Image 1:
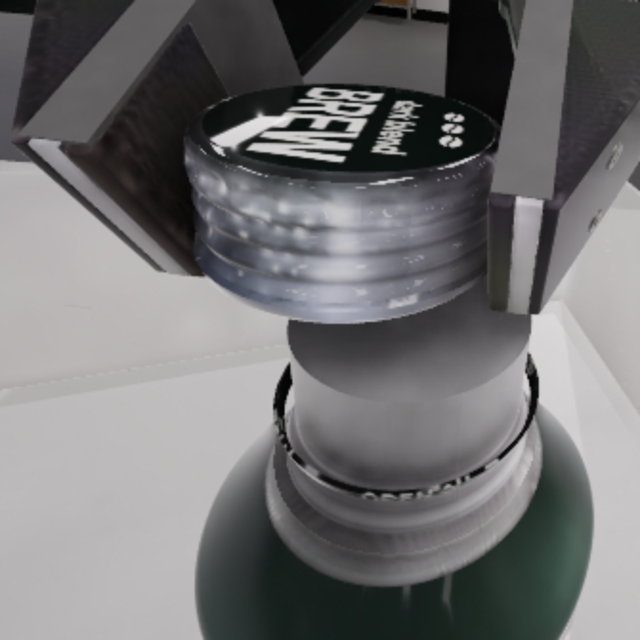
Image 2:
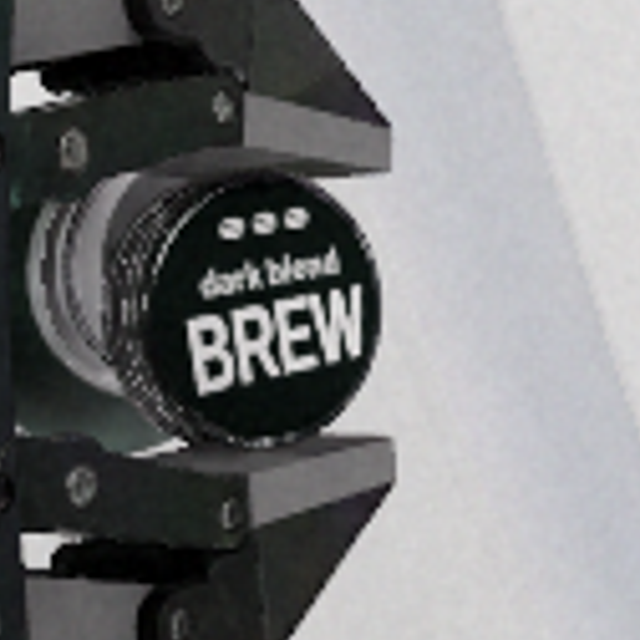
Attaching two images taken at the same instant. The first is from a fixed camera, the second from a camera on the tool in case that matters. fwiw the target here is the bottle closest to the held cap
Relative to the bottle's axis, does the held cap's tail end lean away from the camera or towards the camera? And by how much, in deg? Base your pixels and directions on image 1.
Away, 1°
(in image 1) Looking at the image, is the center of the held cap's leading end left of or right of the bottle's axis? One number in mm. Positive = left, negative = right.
+7.2
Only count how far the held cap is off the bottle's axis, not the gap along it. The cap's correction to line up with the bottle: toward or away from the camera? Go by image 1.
Toward
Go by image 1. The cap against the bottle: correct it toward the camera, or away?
toward the camera
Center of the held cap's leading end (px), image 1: (364, 242)
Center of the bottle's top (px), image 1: (417, 311)
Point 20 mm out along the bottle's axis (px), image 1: (421, 188)
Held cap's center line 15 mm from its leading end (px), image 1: (362, 141)
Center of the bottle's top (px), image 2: (204, 259)
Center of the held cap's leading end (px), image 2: (219, 311)
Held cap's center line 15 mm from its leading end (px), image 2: (261, 309)
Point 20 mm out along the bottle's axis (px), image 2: (259, 250)
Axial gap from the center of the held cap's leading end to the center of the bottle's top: 9.7 mm
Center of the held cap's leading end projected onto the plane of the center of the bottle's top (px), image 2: (194, 313)
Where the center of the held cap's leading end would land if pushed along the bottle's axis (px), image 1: (365, 298)
